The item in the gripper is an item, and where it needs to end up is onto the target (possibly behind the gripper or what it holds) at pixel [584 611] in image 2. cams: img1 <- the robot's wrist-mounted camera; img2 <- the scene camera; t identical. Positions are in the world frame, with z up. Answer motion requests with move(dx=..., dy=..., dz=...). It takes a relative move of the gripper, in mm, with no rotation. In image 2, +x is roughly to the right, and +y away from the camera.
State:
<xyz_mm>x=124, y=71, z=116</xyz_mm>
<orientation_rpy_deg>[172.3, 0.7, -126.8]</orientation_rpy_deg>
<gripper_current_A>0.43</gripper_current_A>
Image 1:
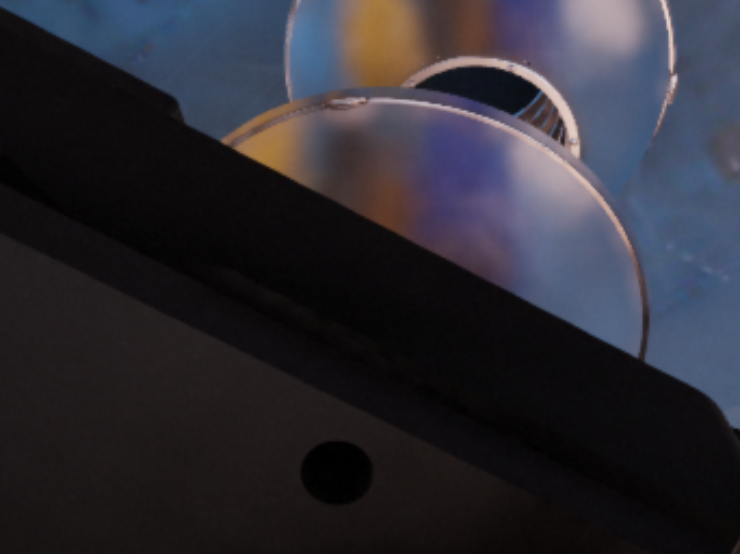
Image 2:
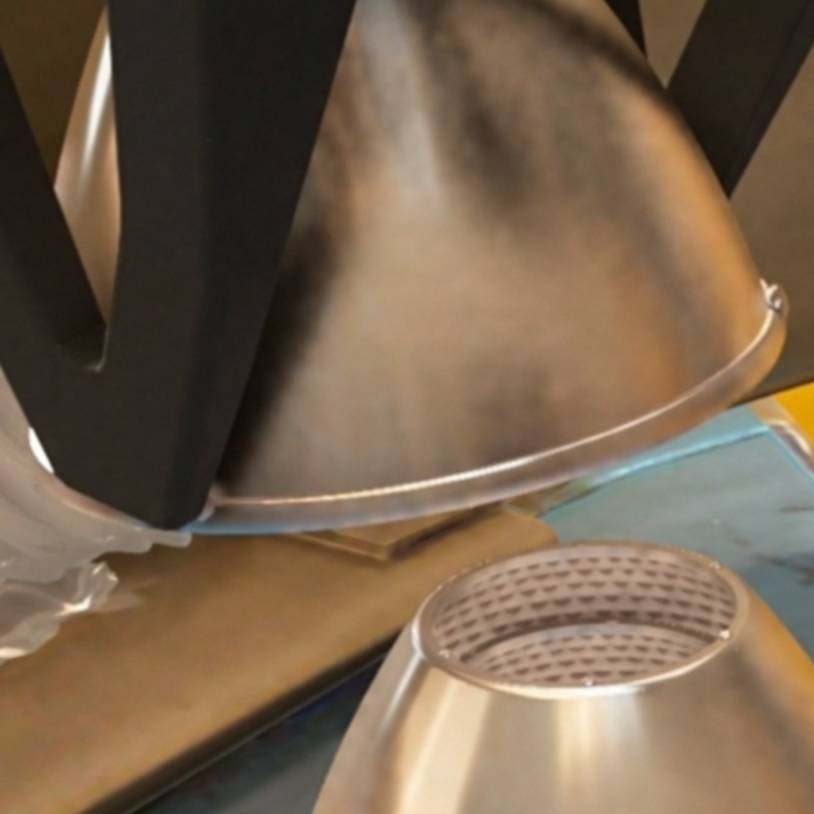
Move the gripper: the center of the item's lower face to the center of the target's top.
move(dx=15, dy=-13, dz=-18)
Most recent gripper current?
0.43 A
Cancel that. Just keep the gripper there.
move(dx=0, dy=0, dz=0)
